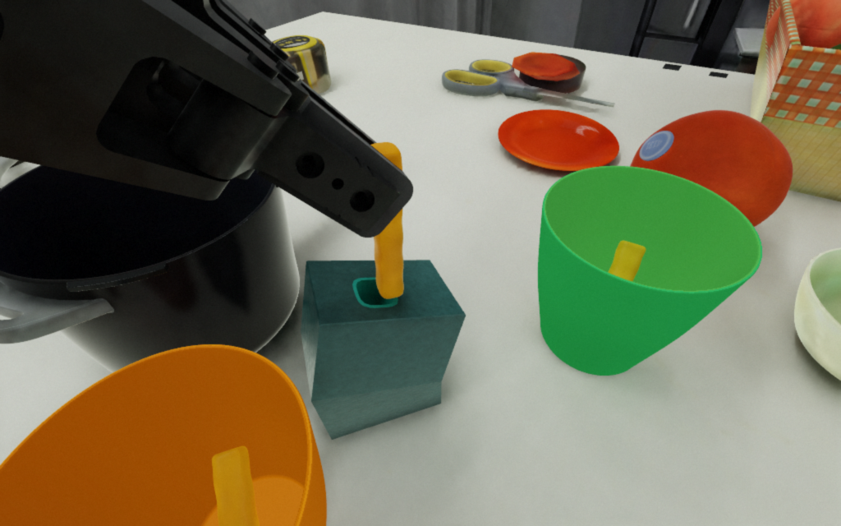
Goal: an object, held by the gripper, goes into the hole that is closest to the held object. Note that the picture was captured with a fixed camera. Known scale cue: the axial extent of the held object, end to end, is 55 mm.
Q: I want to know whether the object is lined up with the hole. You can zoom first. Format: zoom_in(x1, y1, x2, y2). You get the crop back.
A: zoom_in(310, 210, 450, 350)
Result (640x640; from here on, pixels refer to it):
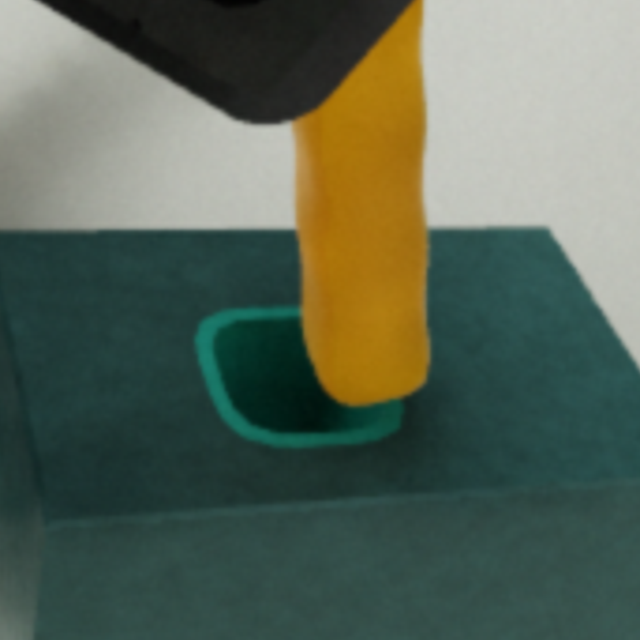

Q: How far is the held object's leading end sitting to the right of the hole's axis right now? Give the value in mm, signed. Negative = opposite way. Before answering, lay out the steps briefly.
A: Leading end at [366, 365], hole at [298, 373]
Gap along the axis ≈ 2.5 mm
Pushed straight in, it lands at [361, 389]
Its miss has a component of 64.9 px to the right
Scale that way ≈ 11.97 px/mm
Offset = 64.9 / 11.97 = 5.4 mm
Answer: +5.4

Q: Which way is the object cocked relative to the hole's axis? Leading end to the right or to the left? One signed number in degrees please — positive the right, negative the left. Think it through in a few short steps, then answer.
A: Leading end at [366, 365]
20 mm back along its center line: [358, 165]
If it were straight, that would be at [412, 159]
The difference has a component of 51.7 px to the left
At about 13.08 px/mm, that's 51.7 / 13.08 = 4.0 mm
Its back end leans asin(4.0 / 20) = 12° that way, so its leading end points to the right
Answer: +12

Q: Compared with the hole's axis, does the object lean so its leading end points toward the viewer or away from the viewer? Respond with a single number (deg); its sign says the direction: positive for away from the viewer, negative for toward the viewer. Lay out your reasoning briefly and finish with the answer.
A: If it were straight, the object would be seen about 54° from end-on
It's seen about 49° from end-on
Its back end leans 54 - 49 = 5° toward the viewer, so its leading end points away from the viewer
Answer: +5

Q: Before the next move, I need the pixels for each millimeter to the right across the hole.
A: 12.0

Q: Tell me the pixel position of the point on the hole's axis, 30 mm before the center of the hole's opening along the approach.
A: [361, 54]

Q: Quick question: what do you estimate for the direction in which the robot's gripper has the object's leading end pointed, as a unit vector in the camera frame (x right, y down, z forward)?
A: [-0.02, 0.80, 0.60]

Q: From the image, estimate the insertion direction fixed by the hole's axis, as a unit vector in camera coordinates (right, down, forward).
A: [-0.22, 0.83, 0.51]
